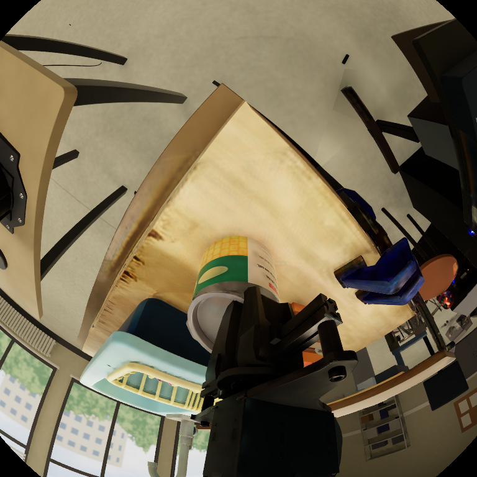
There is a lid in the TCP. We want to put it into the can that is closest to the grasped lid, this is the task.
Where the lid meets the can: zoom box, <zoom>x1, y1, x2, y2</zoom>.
<zoom>150, 230, 320, 400</zoom>
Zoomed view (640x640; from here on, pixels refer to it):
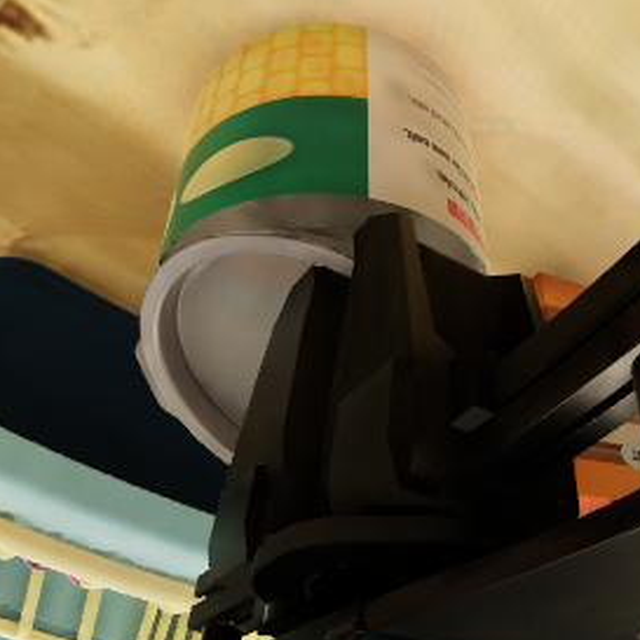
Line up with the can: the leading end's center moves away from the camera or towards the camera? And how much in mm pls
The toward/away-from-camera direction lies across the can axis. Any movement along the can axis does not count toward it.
1.0 mm towards
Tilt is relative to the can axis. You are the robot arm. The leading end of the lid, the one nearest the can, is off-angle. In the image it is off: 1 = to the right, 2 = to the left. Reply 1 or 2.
1
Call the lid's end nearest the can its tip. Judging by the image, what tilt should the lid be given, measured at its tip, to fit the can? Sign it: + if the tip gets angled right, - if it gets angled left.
-19°
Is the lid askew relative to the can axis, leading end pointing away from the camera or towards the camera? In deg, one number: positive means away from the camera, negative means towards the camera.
15
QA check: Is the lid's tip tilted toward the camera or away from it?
The tip is tilted 15° away from the camera.
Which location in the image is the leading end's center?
[318, 359]
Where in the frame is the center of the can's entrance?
[323, 302]
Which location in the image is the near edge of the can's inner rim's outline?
[328, 189]
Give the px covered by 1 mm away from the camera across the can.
3.0
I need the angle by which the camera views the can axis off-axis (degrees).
53
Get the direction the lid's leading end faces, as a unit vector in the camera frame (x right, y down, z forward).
[0.35, -0.30, 0.89]
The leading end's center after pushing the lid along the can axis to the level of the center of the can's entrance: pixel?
[320, 305]
